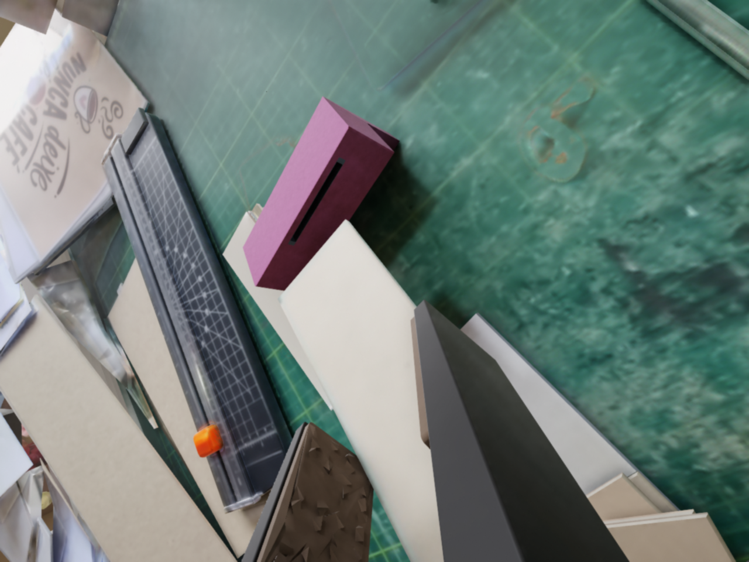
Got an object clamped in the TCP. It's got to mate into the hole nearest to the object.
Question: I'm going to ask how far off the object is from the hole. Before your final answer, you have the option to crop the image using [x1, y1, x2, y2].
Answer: [160, 60, 600, 500]
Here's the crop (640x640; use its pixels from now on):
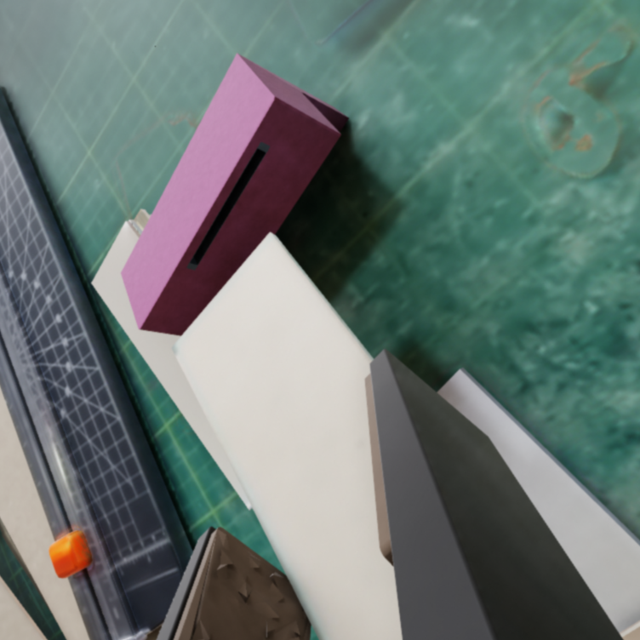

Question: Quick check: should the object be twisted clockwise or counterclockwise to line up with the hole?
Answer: counterclockwise

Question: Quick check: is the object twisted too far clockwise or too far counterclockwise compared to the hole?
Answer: clockwise

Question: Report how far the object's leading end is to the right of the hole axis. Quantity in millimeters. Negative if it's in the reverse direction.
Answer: -12.0

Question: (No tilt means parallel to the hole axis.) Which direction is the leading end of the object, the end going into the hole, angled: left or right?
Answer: left

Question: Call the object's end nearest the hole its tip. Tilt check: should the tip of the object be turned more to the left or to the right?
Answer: right

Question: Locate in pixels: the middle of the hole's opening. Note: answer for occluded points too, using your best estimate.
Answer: x=225, y=210

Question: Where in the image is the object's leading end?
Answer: x=220, y=292

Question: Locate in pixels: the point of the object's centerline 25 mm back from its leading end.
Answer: x=261, y=356

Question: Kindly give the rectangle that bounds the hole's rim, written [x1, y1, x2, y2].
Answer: [189, 148, 266, 265]

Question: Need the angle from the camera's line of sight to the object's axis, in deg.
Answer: 46

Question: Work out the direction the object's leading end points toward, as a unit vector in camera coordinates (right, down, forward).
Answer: [-0.49, -0.65, 0.58]

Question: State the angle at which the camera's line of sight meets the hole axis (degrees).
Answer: 38

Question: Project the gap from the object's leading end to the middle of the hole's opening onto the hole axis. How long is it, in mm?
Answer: 32.1 mm

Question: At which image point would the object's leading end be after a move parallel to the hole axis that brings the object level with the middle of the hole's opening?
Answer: x=187, y=222

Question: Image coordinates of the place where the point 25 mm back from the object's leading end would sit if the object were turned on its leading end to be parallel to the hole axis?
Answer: x=253, y=360
